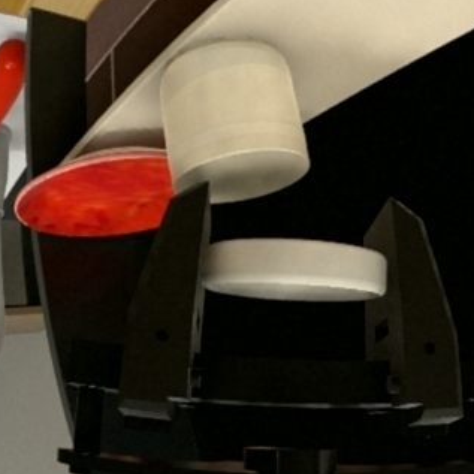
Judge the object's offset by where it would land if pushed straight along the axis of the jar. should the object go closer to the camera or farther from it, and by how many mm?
farther from the camera, 11.2 mm
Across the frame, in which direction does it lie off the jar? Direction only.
right
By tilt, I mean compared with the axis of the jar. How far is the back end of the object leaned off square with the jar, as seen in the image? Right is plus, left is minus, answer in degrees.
-15°
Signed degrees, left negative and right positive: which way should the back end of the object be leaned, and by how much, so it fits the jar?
+15°
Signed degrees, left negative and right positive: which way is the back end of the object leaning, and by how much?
-15°
